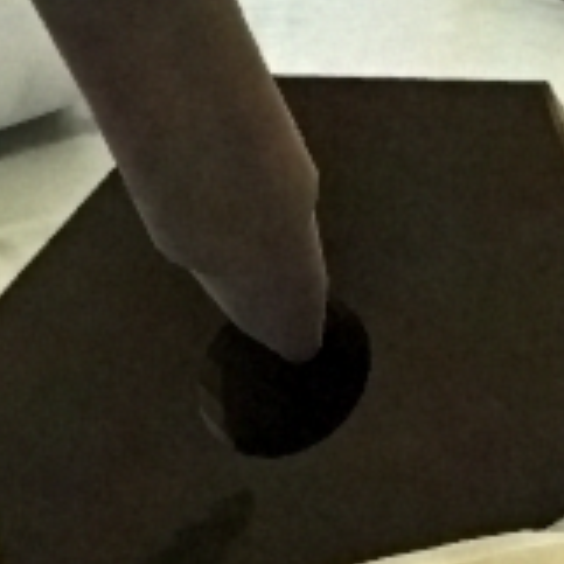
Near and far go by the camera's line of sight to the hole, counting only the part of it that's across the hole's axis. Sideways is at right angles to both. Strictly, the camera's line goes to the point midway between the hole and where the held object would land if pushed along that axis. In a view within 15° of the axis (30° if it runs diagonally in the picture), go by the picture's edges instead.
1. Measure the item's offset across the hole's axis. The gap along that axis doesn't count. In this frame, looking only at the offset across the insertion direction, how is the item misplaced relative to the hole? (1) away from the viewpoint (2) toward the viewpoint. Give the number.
2

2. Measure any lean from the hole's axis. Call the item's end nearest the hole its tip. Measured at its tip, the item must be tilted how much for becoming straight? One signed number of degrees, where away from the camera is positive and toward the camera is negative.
+2.6°

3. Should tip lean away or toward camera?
away

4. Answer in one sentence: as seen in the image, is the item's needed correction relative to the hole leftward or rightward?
Its needed correction is leftward.

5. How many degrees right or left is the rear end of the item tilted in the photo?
9.6° right.

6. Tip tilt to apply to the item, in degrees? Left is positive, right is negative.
-9.6°

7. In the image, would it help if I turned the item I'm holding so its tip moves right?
Yes
